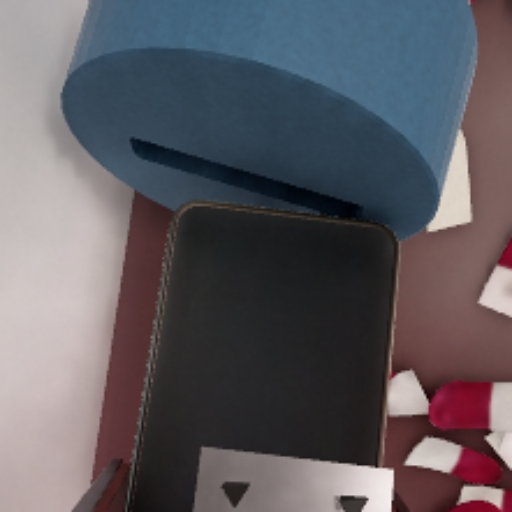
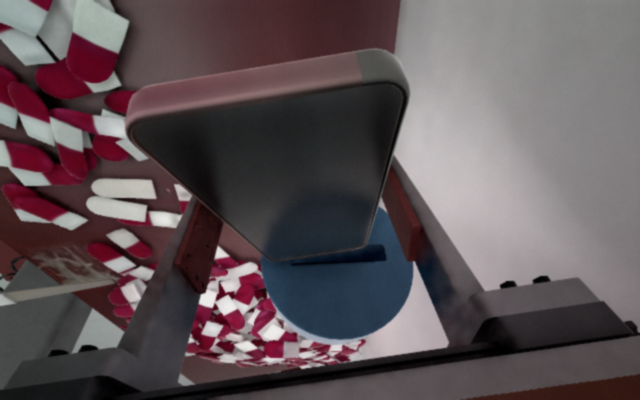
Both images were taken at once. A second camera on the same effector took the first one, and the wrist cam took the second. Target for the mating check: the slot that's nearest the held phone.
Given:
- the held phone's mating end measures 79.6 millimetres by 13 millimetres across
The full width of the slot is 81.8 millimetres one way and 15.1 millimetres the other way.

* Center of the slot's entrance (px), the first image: (246,181)
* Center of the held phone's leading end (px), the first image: (286,216)
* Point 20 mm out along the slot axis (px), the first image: (230,236)
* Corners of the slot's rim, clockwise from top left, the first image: (128,136), (365,206), (352,221), (134,156)
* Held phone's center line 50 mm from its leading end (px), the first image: (269,353)
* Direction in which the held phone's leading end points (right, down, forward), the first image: [0.13, -0.98, 0.16]
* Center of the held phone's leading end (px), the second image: (317,248)
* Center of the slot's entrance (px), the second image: (337,254)
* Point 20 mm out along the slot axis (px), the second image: (340,245)
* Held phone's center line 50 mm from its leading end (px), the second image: (310,229)
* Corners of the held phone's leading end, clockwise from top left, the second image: (275,247), (357,235), (360,249), (276,262)
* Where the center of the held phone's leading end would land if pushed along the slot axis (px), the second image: (317,251)
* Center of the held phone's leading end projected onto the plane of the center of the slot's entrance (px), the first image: (291,198)
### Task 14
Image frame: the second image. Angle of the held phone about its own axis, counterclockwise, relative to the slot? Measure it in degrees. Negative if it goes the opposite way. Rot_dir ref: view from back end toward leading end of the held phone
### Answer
3.8
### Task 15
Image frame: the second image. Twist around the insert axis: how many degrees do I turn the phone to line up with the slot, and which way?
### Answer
3.8°, clockwise
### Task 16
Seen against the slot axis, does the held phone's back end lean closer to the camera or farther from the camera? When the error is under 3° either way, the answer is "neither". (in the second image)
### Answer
Closer
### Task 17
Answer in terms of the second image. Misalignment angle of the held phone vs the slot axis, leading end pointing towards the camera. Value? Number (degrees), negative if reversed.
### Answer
-8.8
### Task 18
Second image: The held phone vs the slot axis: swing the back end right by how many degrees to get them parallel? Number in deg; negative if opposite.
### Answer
5.5
